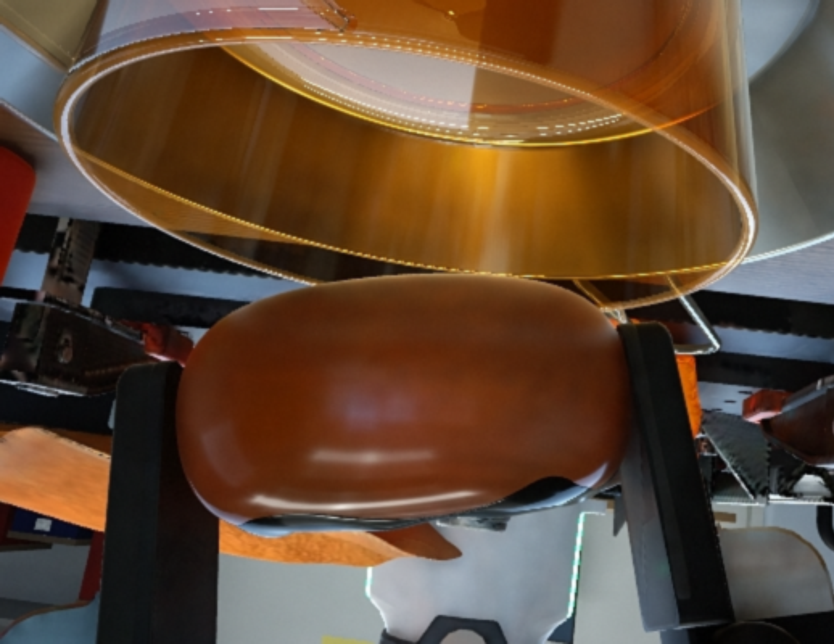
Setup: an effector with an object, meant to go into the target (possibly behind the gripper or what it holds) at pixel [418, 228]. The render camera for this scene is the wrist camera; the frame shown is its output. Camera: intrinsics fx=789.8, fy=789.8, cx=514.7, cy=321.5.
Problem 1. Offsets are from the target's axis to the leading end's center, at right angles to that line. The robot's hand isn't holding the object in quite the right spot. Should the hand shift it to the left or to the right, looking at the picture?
It should shift it to the left.
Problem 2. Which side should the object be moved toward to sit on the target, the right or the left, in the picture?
left
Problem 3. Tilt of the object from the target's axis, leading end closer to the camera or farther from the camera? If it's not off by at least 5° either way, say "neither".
neither
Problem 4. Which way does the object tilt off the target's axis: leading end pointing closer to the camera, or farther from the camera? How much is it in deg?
0.2° closer
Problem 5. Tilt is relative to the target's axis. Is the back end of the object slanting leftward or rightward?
It slants rightward.
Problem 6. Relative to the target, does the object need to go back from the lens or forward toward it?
Forward toward the lens, 9.1 mm.
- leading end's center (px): [416, 309]
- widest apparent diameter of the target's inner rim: 683 px
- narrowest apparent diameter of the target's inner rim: 242 px
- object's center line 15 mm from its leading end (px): [420, 416]
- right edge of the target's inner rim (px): [715, 275]
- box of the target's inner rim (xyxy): [69, 47, 742, 312]
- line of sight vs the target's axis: 70.6°
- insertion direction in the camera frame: [0.11, -0.97, 0.24]
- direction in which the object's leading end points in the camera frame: [-0.06, -0.98, 0.21]
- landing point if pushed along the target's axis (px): [425, 250]
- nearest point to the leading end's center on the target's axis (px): [409, 291]
